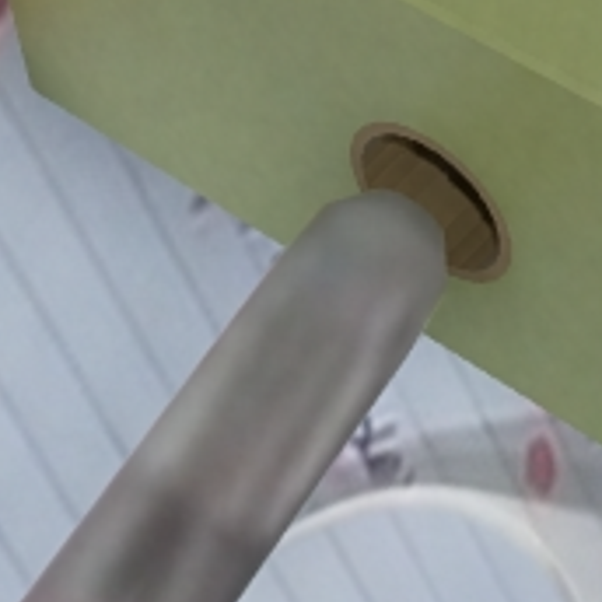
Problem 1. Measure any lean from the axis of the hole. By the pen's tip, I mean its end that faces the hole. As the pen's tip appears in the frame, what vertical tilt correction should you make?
Tip tilted down
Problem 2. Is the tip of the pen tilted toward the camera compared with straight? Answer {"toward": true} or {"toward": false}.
{"toward": true}
